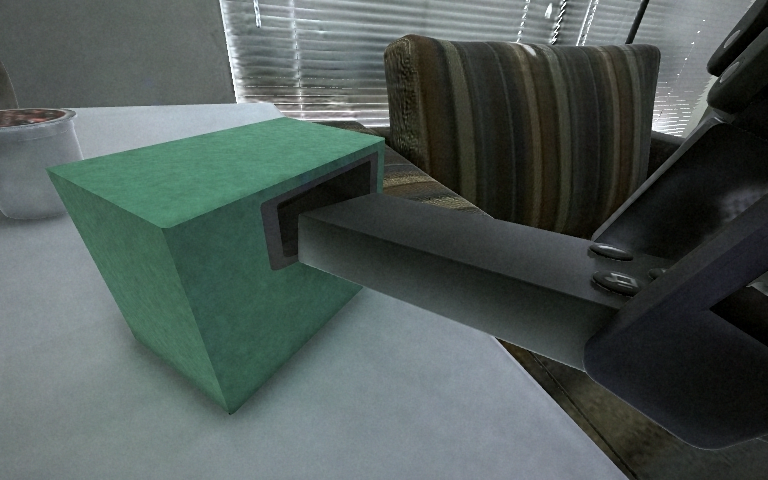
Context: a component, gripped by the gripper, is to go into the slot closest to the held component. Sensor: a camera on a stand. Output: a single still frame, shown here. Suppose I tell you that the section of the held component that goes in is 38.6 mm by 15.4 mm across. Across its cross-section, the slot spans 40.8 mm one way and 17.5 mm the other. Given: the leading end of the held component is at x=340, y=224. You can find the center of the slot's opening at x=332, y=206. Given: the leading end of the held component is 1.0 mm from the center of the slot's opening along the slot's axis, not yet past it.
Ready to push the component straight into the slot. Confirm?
No. Tilt the component's back end 3° down in the image, pivoting on its leading end. Roll it 11° counterclockwise, as seen from its back end. Shift the component 4 mm up in the image and 6 mm toward the camera. Then push it straight in.
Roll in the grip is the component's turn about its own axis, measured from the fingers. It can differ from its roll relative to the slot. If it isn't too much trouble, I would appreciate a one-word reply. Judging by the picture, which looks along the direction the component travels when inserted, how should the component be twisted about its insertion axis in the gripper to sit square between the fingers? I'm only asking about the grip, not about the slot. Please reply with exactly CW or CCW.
CCW
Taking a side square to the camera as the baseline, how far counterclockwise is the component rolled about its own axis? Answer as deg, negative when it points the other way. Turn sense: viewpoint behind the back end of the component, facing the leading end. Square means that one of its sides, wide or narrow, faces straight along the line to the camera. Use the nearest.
+23
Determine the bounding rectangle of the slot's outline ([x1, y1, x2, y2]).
[276, 159, 370, 264]
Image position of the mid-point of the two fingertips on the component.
x=626, y=323
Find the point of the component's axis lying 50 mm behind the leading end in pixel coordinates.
x=505, y=274
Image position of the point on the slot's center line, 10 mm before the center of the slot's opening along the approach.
x=360, y=216
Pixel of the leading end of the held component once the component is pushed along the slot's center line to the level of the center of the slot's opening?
x=337, y=223
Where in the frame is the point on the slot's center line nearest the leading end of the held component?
x=335, y=207
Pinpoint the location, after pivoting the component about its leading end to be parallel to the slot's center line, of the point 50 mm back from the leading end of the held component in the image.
x=503, y=283
